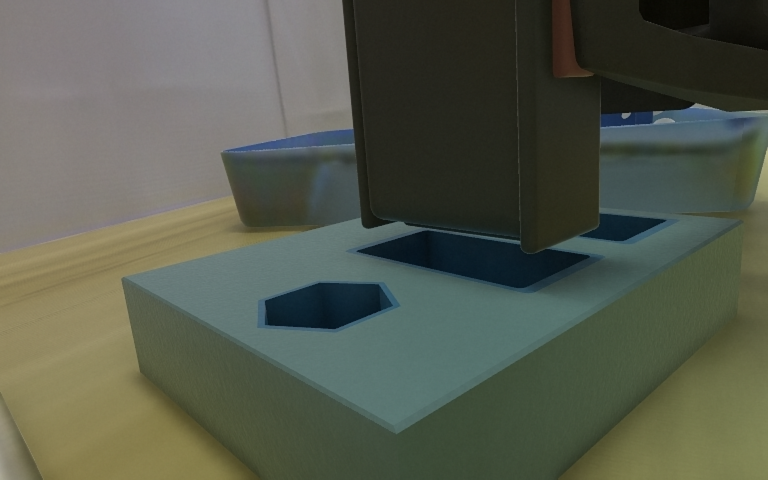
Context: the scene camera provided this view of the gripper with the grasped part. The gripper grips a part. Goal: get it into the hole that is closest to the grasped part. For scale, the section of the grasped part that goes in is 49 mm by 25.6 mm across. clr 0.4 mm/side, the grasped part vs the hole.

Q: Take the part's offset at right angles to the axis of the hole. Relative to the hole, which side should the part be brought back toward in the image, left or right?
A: Left
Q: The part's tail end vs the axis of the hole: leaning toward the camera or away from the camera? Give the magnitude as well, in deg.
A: Away, 0.8°
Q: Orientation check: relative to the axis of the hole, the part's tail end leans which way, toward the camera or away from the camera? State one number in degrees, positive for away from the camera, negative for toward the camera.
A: 0.8
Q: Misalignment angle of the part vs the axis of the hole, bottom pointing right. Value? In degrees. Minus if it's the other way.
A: -0.1
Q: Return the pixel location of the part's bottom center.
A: [471, 233]
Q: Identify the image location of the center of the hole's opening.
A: [464, 253]
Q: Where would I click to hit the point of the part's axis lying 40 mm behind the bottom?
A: [463, 49]
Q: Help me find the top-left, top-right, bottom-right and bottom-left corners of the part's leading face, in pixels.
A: [362, 232], [430, 214], [599, 233], [533, 261]
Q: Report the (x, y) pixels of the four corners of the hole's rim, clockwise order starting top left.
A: [353, 251], [426, 229], [592, 255], [522, 289]
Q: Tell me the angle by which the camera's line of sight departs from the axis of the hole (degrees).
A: 74.3°
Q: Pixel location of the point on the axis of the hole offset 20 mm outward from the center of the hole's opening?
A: [460, 168]
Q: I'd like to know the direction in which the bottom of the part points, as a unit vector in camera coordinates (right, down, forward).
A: [0.08, 0.97, 0.23]
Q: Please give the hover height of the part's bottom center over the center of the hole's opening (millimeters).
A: 5.2 mm
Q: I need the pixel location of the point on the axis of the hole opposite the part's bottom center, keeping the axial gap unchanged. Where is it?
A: [463, 232]
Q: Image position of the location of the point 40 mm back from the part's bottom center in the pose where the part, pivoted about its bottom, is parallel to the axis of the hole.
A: [463, 49]
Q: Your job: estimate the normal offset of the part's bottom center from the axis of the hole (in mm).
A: 2.6 mm
